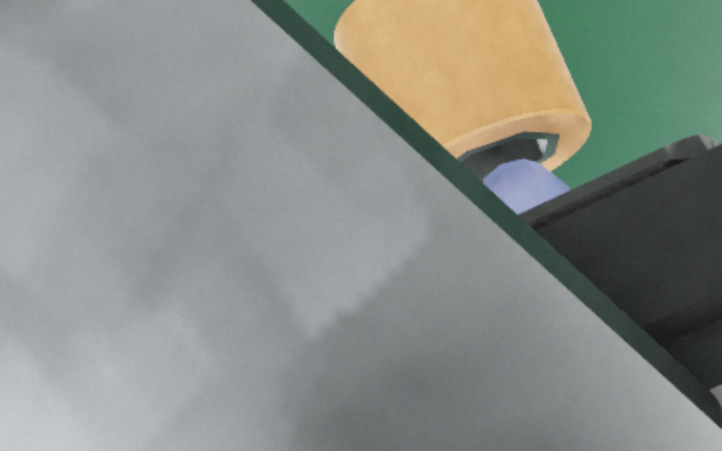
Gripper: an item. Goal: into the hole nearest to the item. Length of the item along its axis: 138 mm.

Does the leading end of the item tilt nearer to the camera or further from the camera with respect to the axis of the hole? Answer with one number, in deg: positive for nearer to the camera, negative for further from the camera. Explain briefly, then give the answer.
Leading end at x=512, y=177
10 mm back along its center line: x=530, y=230
If it were straight, that would be at x=535, y=234
The difference has a component of 3.7 px nearer to the camera
At about 1.56 px/mm, that's 3.7 / 1.56 = 2.4 mm
Its back end leans asin(2.4 / 10) = 14° that way, so its leading end points further from the camera
So: -14
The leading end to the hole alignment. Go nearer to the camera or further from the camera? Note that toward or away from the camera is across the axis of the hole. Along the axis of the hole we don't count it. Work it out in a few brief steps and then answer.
Leading end at x=512, y=177, hole at x=493, y=166
Gap along the axis ≈ 3.4 mm
Pushed straight in, it lands at x=504, y=158
Its miss has a component of 3.3 px nearer to the camera
Scale that way ≈ 1.94 px/mm
Offset = 3.3 / 1.94 = 1.7 mm
So: further
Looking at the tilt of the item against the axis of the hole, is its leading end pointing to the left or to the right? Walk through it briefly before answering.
Leading end at x=512, y=177
10 mm back along its center line: x=530, y=230
If it were straight, that would be at x=535, y=234
The difference has a component of 3.3 px to the left
At about 6.51 px/mm, that's 3.3 / 6.51 = 0.5 mm
Its back end leans asin(0.5 / 10) = 3° that way, so its leading end points to the right
So: right
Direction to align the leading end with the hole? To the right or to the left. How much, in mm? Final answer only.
2.2 mm left
